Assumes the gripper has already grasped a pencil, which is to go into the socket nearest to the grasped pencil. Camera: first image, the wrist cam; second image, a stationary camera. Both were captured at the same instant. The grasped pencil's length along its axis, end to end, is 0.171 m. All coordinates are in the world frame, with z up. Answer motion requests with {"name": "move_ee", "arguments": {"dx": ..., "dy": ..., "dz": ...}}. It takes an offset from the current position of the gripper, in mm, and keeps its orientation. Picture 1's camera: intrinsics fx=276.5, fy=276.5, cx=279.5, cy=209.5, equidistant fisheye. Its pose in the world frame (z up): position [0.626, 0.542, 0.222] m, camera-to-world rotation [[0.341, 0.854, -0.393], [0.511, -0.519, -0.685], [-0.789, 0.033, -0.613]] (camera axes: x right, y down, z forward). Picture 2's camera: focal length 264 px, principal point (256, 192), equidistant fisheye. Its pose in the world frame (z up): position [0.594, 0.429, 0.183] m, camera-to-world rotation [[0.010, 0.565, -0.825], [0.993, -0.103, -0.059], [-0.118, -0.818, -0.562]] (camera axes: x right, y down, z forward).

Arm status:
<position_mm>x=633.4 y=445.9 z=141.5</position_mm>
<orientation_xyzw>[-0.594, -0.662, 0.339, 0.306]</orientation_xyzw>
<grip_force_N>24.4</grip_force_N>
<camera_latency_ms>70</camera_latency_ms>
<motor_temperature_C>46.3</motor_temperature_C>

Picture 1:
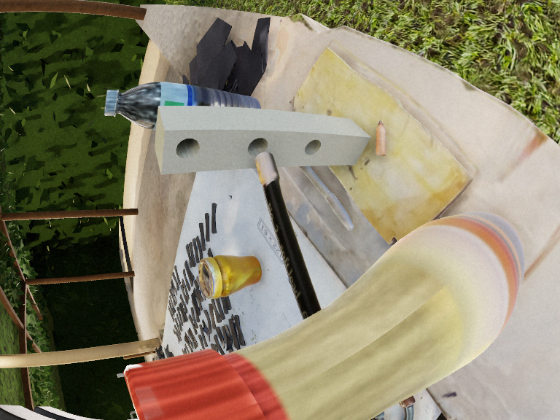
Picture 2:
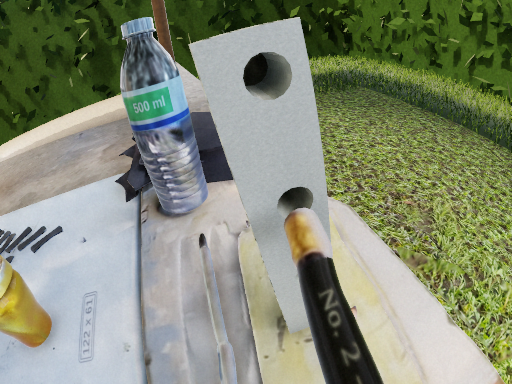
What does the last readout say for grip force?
24.4 N
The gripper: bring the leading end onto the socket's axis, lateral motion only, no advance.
{"name": "move_ee", "arguments": {"dx": -0.4, "dy": 1.7, "dz": 0.8}}
